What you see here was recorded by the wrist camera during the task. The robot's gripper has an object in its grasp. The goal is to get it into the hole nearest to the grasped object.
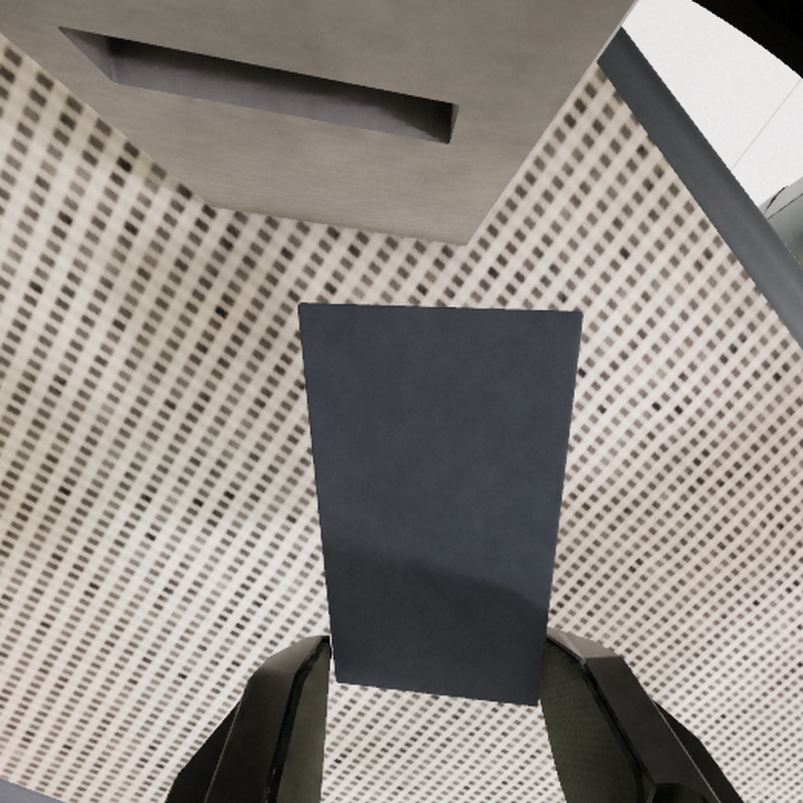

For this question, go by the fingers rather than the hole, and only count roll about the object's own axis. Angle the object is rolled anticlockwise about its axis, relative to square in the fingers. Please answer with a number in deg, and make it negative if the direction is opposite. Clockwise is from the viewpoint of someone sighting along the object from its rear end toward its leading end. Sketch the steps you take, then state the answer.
Across its leading end, its midline runs from [310, 305] to [580, 314]
Square in the fingers, that would run from [301, 302] to [573, 316]
So it's rolled about 13° anticlockwise
Answer: 13

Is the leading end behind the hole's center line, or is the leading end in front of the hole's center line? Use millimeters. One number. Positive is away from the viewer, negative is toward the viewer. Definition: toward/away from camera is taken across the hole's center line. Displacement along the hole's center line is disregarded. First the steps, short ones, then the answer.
Leading end at [441, 309], hole at [279, 93]
Gap along the axis ≈ 22.0 mm
Pushed straight in, it lands at [456, 140]
Its miss has a component of 10.2 px away from the viewer
Scale that way ≈ 3.03 px/mm
Offset = 10.2 / 3.03 = 3.4 mm
Answer: 3.4

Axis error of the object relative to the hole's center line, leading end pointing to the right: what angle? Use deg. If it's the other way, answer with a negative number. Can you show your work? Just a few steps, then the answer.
Leading end at [441, 309]
50 mm back along its center line: [434, 582]
If it were straight, that would be at [416, 581]
The difference has a component of 16.7 px to the right
At about 4.72 px/mm, that's 16.7 / 4.72 = 3.5 mm
Its rear end leans asin(3.5 / 50) = 4° that way, so its leading end points to the left
Answer: -4

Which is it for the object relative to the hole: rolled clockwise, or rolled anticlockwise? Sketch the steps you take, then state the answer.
Across its leading end, its midline runs from [310, 305] to [580, 314]
Matched to the hole, that would run from [301, 302] to [573, 316]
So it's rolled about 14° anticlockwise
Answer: Anticlockwise
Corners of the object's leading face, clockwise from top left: [295, 301], [584, 310], [576, 317], [323, 309]
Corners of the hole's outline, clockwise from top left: [54, 25], [460, 104], [449, 144], [113, 82]
